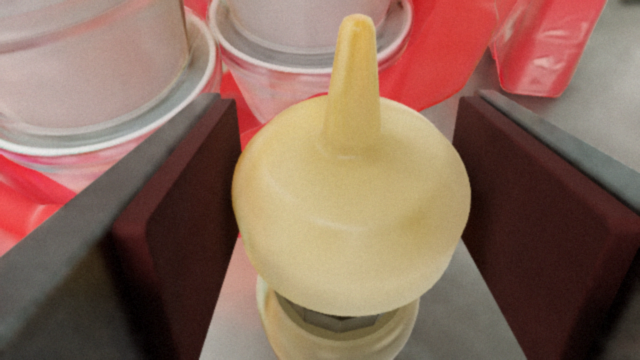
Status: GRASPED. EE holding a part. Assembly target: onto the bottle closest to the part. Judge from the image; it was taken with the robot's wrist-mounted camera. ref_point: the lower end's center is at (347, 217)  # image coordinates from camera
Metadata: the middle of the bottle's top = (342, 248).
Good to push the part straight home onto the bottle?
Not yet. Tilt the part's top 2° right and 7° toward the camera, pivoting on its lower end. Move the part 4.5 mm away from the camera. Then guide it straight on.
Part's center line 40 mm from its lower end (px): (357, 26)
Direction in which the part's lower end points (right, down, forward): [0.02, 0.67, 0.74]
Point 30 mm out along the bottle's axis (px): (349, 186)
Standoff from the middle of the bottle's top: 25.4 mm
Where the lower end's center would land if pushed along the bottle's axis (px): (341, 265)
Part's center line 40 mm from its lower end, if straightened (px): (367, 50)
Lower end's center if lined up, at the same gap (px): (348, 198)
